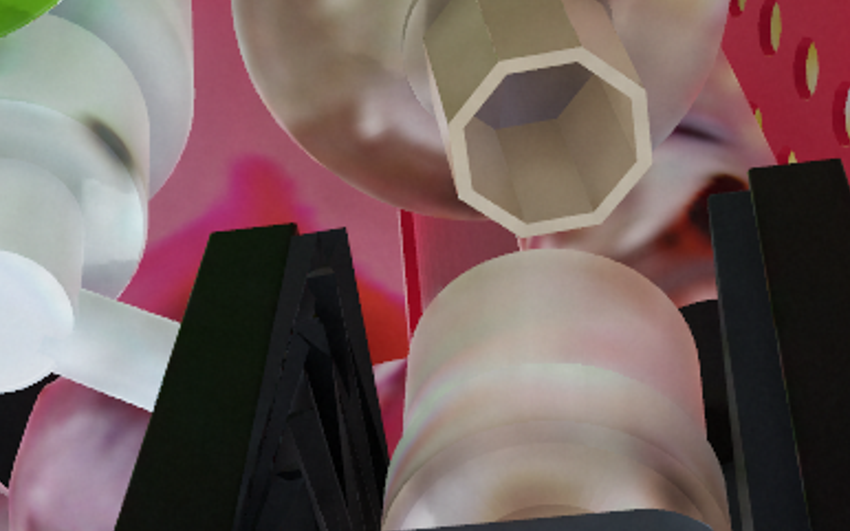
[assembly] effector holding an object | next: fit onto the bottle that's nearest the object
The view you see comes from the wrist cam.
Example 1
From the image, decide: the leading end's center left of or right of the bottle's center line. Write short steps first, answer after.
Leading end at (552, 376), bottle at (551, 146)
Gap along the axis ≈ 31.9 mm
Pushed straight on, it lands at (496, 196)
Its miss has a component of 68.5 px left
Scale that way ≈ 10.65 px/mm
Offset = 68.5 / 10.65 = 6.4 mm
Final answer: Left

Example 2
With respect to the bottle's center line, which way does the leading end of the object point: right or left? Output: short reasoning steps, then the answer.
Leading end at (552, 376)
10 mm back along its center line: (549, 446)
If it were straight, that would be at (574, 445)
The difference has a component of 23.4 px left
At about 13.05 px/mm, that's 23.4 / 13.05 = 1.8 mm
Its back end leans asin(1.8 / 10) = 10° that way, so its leading end points right
Final answer: Right

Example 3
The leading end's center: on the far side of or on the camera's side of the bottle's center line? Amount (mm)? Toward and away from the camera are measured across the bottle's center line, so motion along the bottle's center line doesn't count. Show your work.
Leading end at (552, 376), bottle at (551, 146)
Gap along the axis ≈ 31.9 mm
Pushed straight on, it lands at (496, 196)
Its miss has a component of 29.7 px away from the camera
Scale that way ≈ 9.37 px/mm
Offset = 29.7 / 9.37 = 3.2 mm
Final answer: 3.2 mm to the far side
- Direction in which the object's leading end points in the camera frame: [0.10, -0.49, 0.86]
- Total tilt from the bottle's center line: 11°
